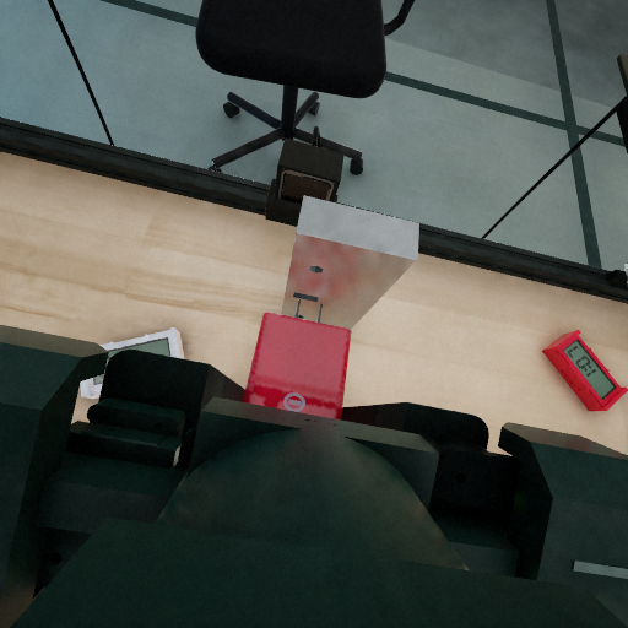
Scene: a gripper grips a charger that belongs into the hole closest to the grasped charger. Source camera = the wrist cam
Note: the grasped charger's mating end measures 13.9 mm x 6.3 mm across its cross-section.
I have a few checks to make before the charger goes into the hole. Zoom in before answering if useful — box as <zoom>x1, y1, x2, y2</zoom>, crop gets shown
<zoom>230, 260, 380, 410</zoom>
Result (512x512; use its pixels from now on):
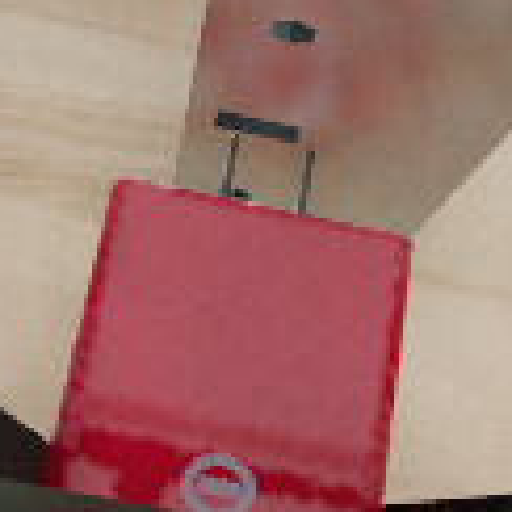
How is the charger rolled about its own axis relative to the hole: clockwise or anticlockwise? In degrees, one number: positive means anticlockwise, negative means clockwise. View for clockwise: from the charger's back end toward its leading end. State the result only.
0
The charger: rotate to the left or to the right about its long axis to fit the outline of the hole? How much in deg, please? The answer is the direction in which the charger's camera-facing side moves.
0 degrees
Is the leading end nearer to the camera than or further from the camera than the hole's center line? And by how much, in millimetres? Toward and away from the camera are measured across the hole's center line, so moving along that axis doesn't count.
0 mm
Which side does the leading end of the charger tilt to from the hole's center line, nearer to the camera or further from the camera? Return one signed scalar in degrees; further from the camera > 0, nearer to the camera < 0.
2
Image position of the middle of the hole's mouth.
(258, 127)
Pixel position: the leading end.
(272, 146)
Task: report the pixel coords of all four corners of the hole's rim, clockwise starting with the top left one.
(217, 110), (304, 128), (296, 143), (213, 126)
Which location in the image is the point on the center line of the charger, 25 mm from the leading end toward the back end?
(247, 285)
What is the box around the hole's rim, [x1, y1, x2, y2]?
[213, 110, 304, 143]
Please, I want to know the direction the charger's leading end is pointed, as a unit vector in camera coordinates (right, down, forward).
[0.16, -0.91, 0.39]
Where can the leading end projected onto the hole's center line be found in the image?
(255, 143)
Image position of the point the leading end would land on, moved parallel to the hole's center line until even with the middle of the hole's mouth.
(275, 130)
